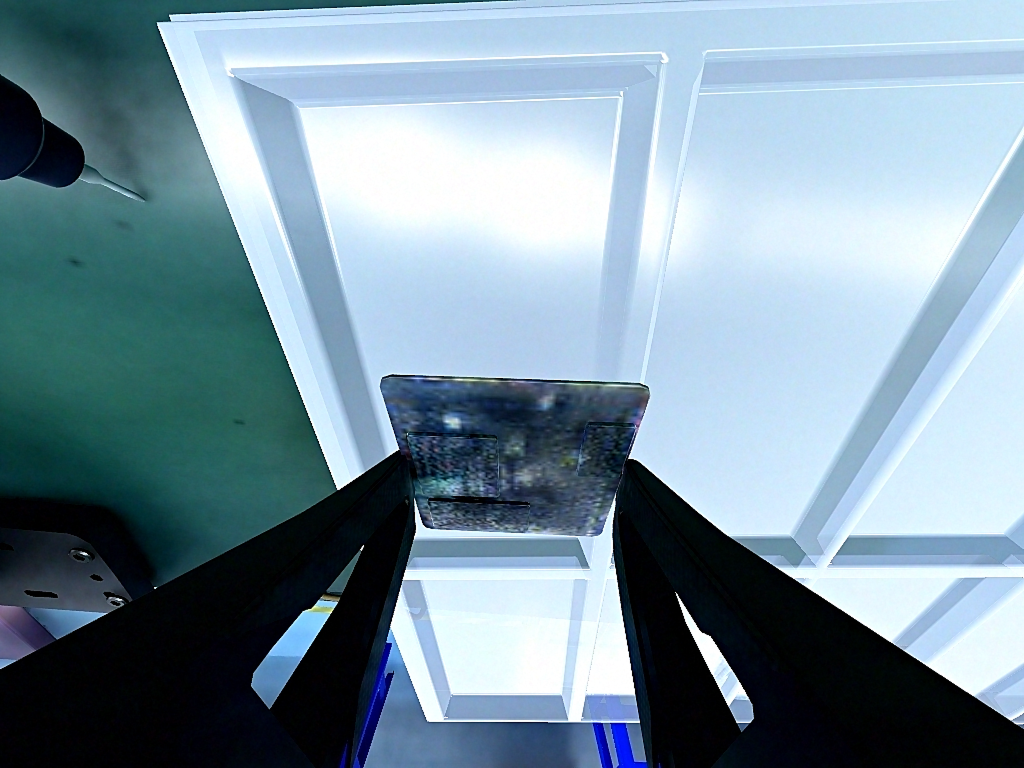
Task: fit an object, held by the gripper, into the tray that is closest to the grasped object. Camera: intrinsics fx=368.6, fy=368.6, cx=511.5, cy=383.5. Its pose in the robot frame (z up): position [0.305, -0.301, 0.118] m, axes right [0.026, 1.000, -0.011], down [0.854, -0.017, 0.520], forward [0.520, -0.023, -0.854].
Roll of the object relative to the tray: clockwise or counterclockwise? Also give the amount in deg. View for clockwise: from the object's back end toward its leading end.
2.2° clockwise
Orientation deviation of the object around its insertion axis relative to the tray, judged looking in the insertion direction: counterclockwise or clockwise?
clockwise
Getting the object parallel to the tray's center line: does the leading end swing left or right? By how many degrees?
1.0° left
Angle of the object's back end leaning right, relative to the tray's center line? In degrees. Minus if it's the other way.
-1.0
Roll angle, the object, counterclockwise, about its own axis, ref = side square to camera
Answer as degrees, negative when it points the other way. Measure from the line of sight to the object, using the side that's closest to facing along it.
1.3
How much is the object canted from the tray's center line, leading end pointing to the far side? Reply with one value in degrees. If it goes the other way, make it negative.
-10.3
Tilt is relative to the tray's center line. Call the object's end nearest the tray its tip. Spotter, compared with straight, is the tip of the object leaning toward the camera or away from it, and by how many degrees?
Toward the camera, 10.3°
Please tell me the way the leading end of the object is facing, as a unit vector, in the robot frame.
[-0.18, 0.04, -0.98]
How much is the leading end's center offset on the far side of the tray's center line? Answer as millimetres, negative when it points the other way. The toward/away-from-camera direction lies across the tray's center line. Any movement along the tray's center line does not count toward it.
0.6
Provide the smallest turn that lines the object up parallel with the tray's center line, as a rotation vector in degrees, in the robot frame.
[-2, -10, 0]
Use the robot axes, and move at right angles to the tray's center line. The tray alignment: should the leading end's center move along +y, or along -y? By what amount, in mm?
11.6 mm -y
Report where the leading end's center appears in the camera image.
(512, 470)
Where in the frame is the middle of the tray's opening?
(477, 413)
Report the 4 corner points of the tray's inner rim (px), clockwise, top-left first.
(231, 74), (665, 58), (591, 570), (393, 571)
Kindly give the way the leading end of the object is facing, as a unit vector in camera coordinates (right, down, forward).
[0.04, -0.66, 0.75]
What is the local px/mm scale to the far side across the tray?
2.5
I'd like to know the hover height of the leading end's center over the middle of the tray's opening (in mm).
24.0
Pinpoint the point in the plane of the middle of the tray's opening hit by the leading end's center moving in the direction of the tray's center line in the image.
(513, 417)
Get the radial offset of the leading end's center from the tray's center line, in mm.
11.8
